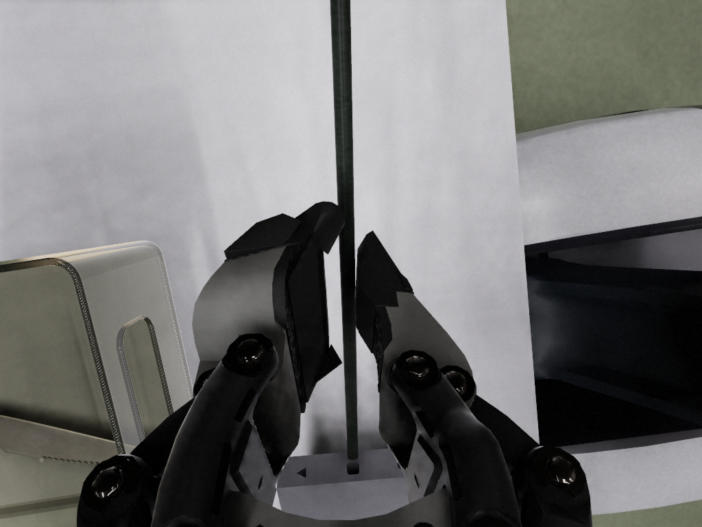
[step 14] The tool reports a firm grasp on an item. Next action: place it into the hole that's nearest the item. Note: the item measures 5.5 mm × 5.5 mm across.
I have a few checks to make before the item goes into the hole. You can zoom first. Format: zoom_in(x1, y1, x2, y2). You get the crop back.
zoom_in(290, 410, 390, 510)
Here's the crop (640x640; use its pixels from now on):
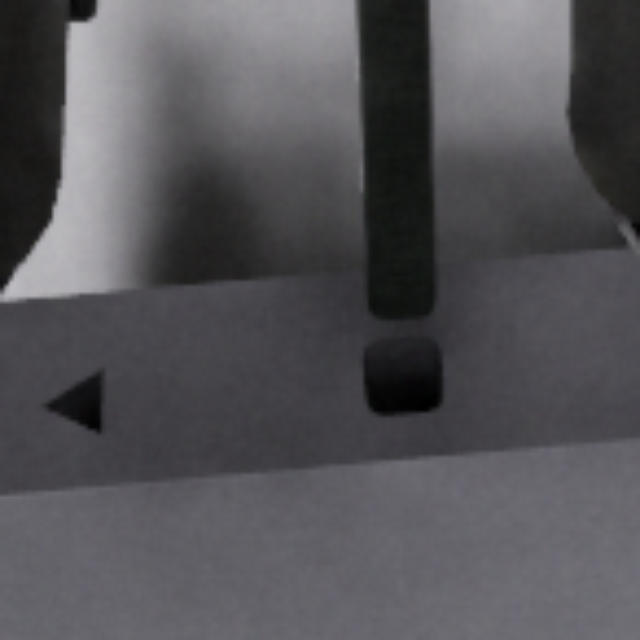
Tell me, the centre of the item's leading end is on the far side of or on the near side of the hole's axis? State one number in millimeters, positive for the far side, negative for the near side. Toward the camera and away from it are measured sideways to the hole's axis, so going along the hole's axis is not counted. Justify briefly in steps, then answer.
Leading end at (401, 291), hole at (403, 375)
Gap along the axis ≈ 0.6 mm
Pushed straight in, it lands at (401, 296)
Its miss has a component of 78.9 px to the far side
Scale that way ≈ 12.24 px/mm
Offset = 78.9 / 12.24 = 6.4 mm
So: 6.4
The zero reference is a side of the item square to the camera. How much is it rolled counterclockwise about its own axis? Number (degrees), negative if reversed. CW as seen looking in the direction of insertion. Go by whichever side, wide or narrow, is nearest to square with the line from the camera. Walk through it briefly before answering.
Across its leading end, its midline runs from (366, 292) to (436, 290)
Square to the camera, that would run from (366, 292) to (436, 290)
So it's rolled about 0°
So: 0
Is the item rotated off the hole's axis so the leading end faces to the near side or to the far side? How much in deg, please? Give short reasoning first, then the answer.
If it were straight, the item would be seen about 32° from end-on
It's seen about 27° from end-on
Its rear end leans 32 - 27 = 5° to the near side, so its leading end points to the far side
So: Far side, 5°
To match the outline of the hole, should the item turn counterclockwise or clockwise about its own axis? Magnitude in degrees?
Counterclockwise, 3°
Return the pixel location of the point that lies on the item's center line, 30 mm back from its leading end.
(395, 82)
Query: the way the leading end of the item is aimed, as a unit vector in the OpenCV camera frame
[0.02, 0.79, 0.61]
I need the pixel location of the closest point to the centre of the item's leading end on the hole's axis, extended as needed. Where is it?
(403, 370)
